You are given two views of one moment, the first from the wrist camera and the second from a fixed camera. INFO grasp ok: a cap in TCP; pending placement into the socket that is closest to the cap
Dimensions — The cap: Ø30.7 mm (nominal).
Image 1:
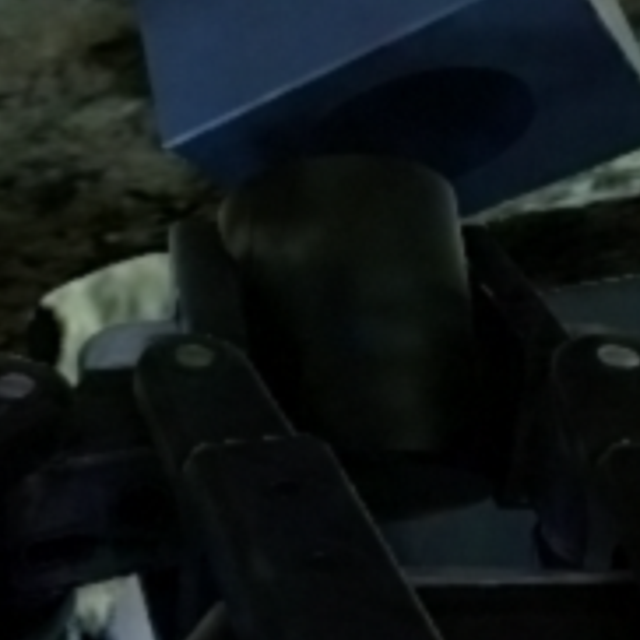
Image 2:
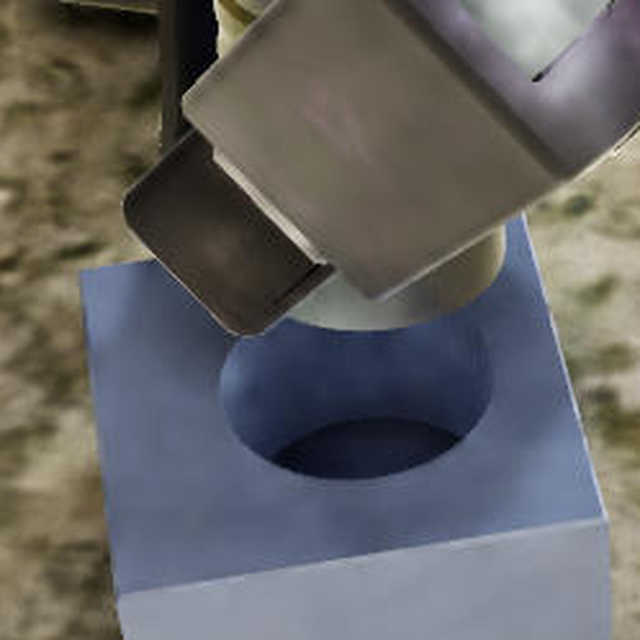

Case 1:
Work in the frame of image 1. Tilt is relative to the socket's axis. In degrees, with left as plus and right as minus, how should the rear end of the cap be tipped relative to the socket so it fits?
-8°
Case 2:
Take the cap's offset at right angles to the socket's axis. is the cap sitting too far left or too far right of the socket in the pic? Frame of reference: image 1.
too far left
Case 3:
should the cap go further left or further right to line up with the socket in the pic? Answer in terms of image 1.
further right
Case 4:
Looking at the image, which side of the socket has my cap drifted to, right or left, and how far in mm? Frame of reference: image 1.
Left, 13.1 mm
